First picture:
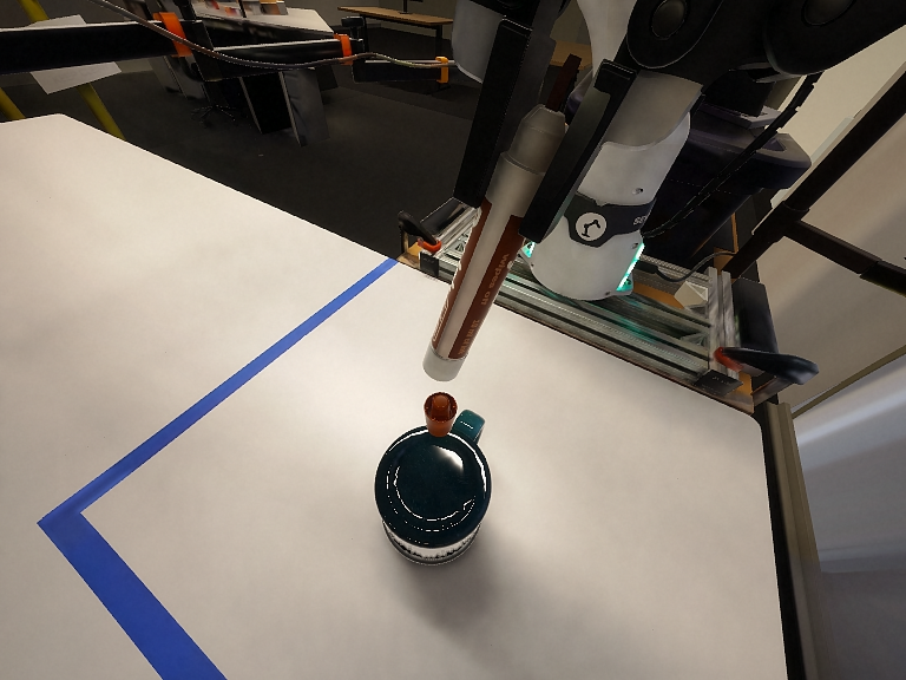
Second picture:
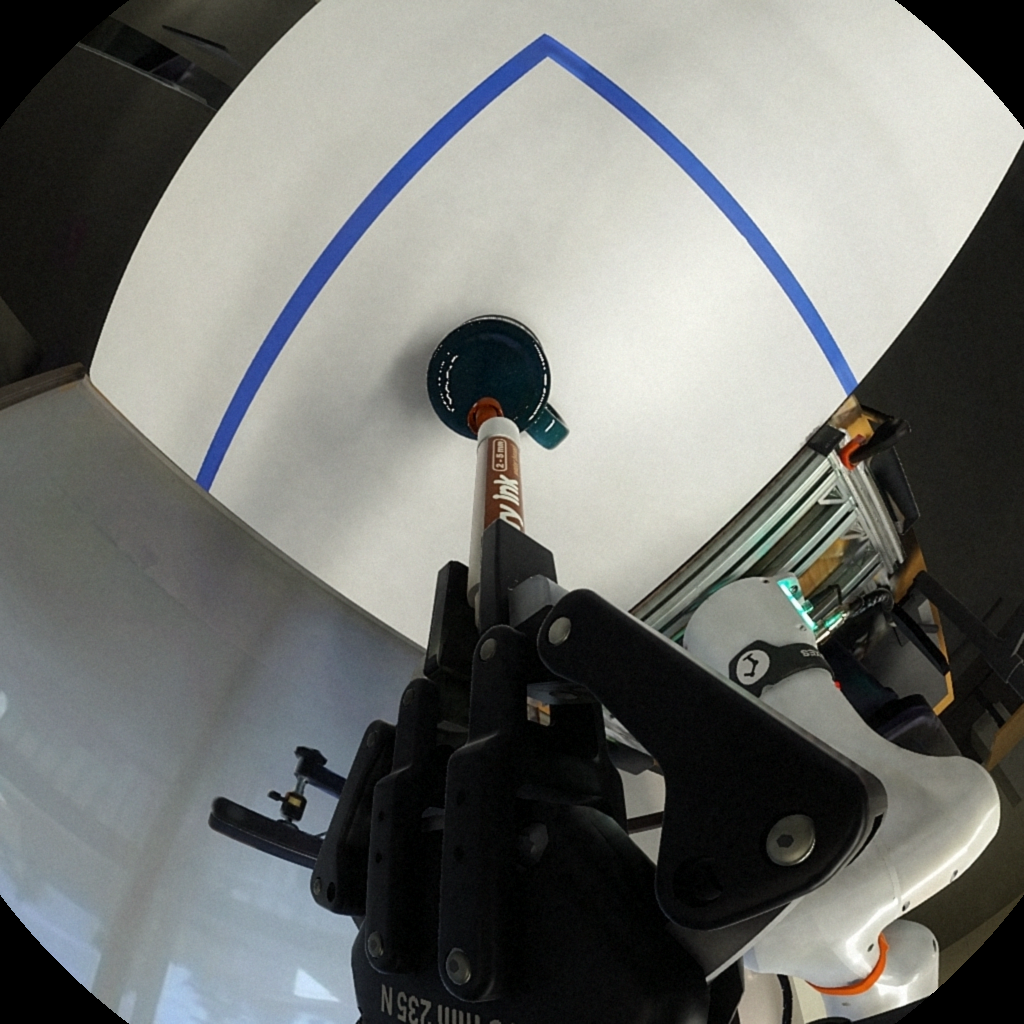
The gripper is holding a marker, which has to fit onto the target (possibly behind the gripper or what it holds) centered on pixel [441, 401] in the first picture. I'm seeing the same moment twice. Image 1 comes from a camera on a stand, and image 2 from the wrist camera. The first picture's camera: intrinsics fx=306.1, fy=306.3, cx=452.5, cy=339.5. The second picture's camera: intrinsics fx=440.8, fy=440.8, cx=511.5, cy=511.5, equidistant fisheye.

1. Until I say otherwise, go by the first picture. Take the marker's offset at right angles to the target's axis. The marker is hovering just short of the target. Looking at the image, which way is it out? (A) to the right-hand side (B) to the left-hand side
B
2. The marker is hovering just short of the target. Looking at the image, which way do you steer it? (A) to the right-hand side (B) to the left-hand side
A
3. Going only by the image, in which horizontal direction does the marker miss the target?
Leftward
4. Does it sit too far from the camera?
Yes.
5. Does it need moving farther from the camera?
No.
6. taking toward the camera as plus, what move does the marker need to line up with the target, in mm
+6.6 mm
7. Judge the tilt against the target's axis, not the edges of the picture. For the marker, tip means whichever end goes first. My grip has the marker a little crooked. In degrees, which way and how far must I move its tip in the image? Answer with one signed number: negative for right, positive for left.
-12°
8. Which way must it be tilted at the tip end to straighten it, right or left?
right
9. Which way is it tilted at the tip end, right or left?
left
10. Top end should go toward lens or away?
toward
